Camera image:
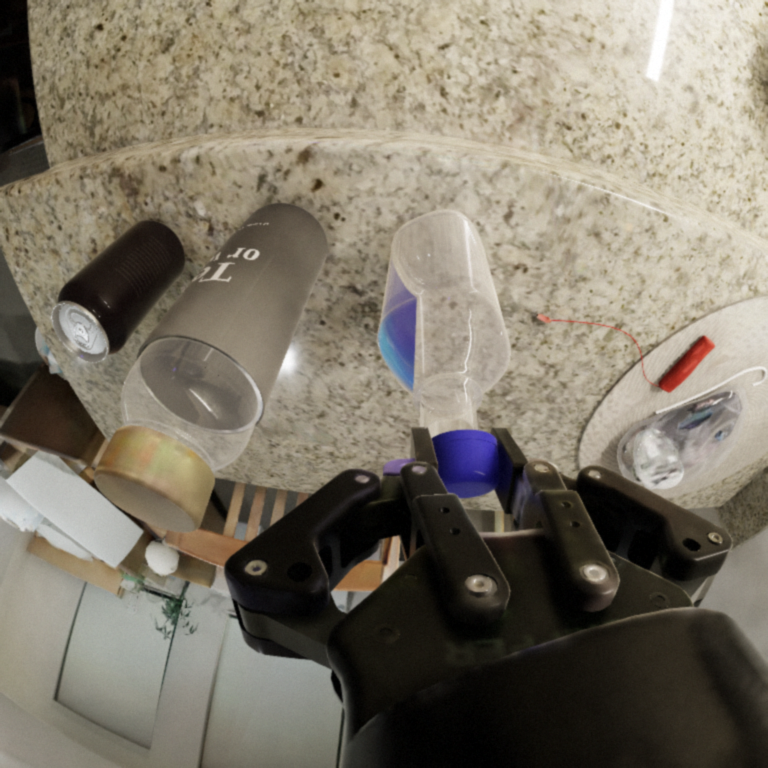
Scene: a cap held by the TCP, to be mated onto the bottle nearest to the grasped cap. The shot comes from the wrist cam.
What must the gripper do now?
Tilt the cap's rear end 12 degrees toward the viewer, pivoting on its leading end. Move the cap 5.1 mm to the left. Then push it straight on.

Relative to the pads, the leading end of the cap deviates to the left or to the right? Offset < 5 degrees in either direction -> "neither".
neither

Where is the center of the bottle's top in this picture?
[448, 435]

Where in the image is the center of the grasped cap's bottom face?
[461, 444]

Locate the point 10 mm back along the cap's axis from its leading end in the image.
[462, 467]

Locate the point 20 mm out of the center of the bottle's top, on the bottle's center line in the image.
[449, 475]

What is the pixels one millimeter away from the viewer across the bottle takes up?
1.4

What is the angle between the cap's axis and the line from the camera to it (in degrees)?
66

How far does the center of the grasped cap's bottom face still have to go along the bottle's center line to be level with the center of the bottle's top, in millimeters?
5.4 mm

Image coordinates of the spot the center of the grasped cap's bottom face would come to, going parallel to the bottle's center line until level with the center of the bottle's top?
[460, 434]

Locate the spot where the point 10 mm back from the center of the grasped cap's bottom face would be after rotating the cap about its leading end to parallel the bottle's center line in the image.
[462, 465]

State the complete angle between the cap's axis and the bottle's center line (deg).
12
